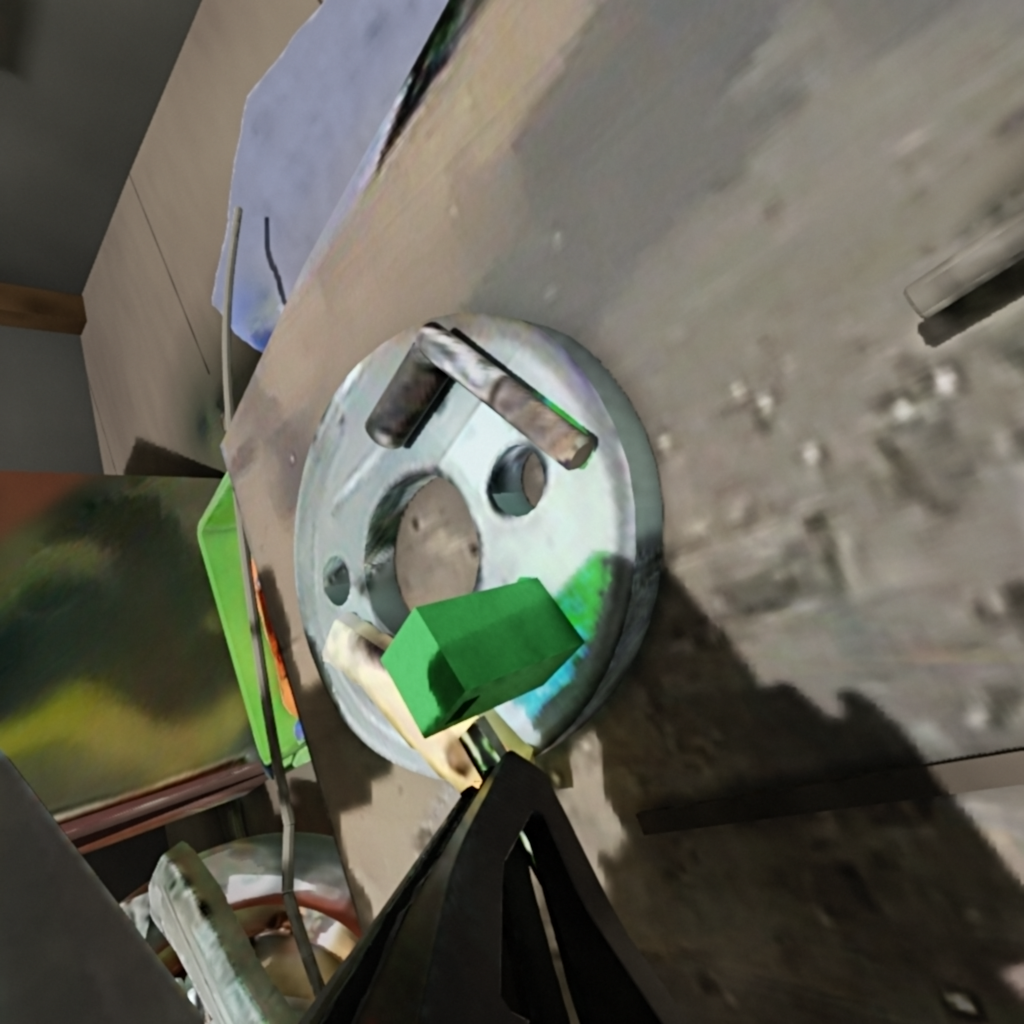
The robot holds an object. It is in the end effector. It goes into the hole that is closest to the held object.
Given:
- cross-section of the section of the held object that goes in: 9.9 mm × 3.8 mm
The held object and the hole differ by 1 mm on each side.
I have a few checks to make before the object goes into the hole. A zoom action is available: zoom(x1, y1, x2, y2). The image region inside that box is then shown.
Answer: zoom(420, 670, 540, 790)
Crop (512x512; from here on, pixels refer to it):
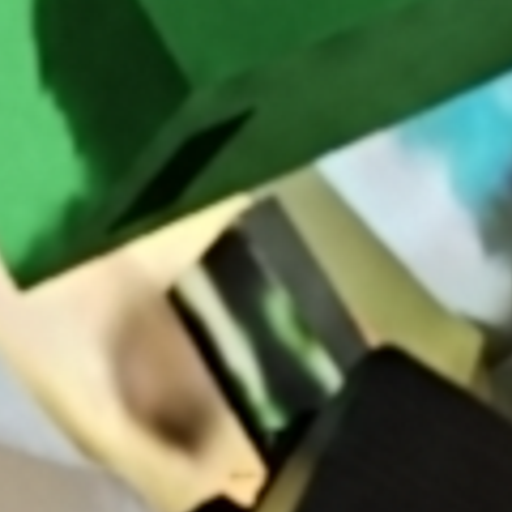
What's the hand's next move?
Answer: It's lined up and straight, so guide it straight in.
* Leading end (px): (217, 241)
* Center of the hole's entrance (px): (180, 172)
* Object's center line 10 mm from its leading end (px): (308, 393)
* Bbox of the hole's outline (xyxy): [100, 104, 261, 238]
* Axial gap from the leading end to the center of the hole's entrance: 4 mm
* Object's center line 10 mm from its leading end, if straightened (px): (307, 394)
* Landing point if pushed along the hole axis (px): (179, 175)
